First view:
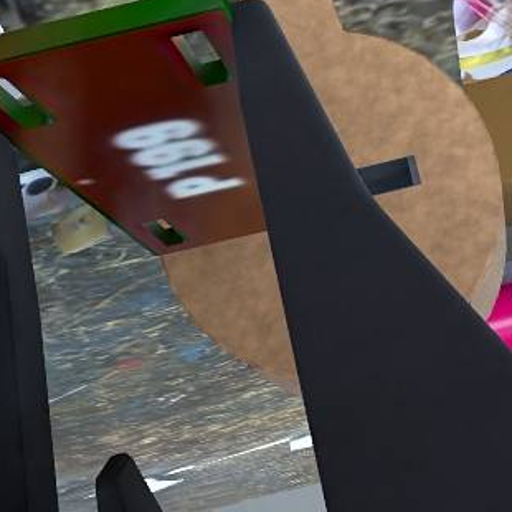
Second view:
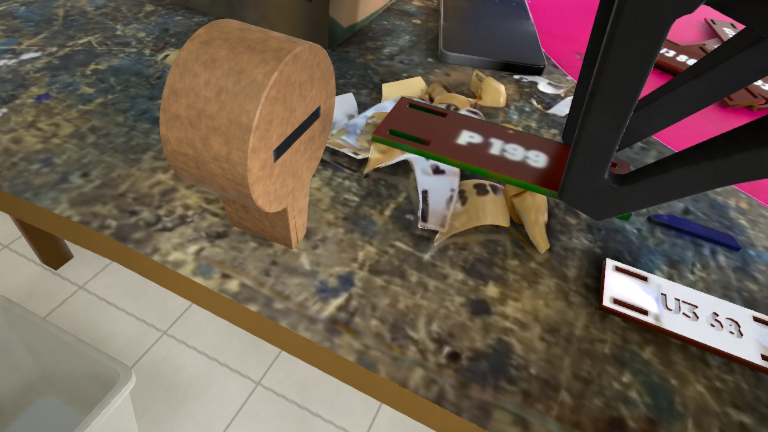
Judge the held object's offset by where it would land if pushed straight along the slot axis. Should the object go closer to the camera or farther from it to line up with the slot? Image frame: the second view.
Closer
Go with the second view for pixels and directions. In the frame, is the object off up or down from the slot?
up
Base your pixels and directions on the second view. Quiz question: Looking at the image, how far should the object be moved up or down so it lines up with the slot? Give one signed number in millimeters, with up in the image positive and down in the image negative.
-14.4 mm
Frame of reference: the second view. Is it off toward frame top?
Yes
